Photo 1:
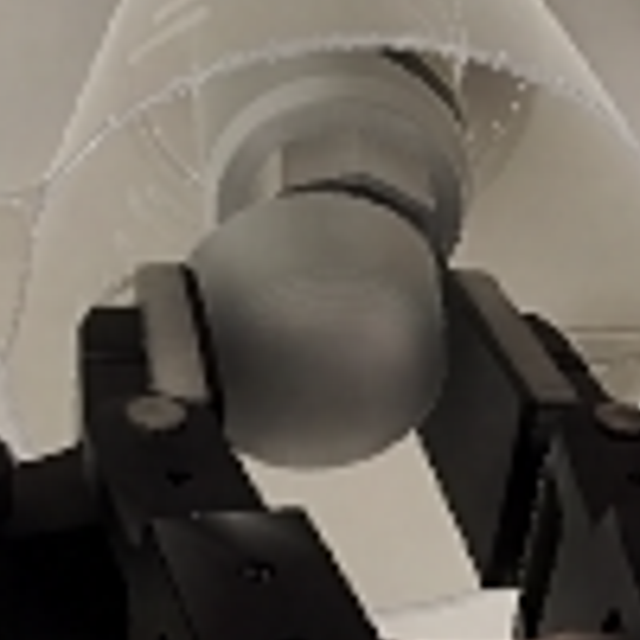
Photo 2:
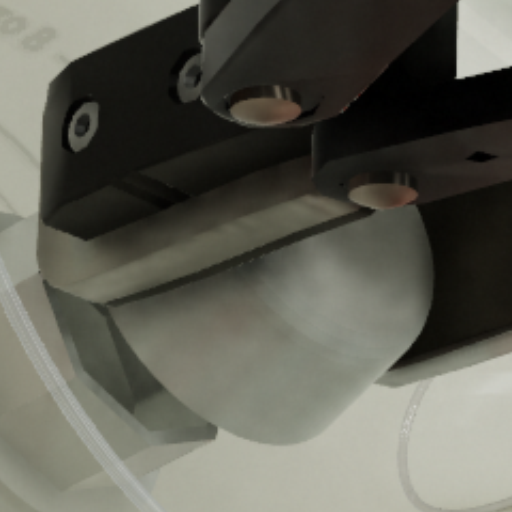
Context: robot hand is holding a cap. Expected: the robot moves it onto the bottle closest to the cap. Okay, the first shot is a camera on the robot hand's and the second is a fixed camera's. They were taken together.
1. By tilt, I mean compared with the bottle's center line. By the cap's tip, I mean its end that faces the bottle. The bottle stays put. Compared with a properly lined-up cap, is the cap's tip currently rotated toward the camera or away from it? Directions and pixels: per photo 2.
The tip is rotated 3° away from the camera.

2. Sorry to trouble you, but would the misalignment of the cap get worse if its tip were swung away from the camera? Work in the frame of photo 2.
Yes

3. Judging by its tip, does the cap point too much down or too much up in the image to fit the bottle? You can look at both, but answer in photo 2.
down

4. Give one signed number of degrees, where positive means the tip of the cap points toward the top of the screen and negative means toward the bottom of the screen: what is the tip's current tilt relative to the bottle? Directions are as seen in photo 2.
-8

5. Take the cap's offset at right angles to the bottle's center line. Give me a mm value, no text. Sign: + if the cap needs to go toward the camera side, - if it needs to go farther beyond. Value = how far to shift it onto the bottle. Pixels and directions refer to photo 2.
5

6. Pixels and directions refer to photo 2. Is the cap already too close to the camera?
No
